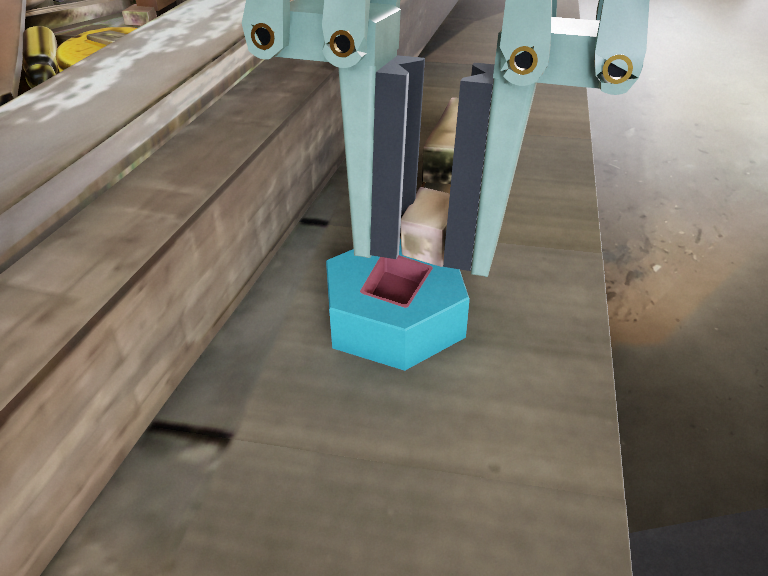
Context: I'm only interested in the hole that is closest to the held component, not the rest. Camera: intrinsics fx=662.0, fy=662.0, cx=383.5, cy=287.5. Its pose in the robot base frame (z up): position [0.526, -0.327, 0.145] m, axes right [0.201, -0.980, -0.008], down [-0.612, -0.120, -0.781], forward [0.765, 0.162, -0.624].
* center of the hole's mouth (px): [395, 277]
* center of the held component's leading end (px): [431, 242]
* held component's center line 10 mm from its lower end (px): [432, 214]
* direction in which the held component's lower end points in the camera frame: [0.01, 0.76, 0.65]
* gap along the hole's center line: 16.2 mm
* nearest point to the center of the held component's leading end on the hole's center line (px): [395, 235]
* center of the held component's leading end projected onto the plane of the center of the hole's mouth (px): [429, 284]
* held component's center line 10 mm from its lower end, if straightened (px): [432, 213]

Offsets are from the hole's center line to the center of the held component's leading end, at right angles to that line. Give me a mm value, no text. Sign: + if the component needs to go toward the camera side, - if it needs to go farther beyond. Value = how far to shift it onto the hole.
-3.1

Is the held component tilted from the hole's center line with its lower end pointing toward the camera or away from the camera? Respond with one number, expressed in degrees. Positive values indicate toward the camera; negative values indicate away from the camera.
-2

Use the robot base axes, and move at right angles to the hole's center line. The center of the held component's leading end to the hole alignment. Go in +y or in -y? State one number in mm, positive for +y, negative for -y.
11.2

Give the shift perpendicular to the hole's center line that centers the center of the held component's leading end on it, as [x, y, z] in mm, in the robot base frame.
[1.4, 11.2, 0.0]

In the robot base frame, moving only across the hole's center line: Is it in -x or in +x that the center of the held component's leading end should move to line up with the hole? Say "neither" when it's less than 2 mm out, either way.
neither

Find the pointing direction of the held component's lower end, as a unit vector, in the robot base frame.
[0.03, 0.00, -1.00]
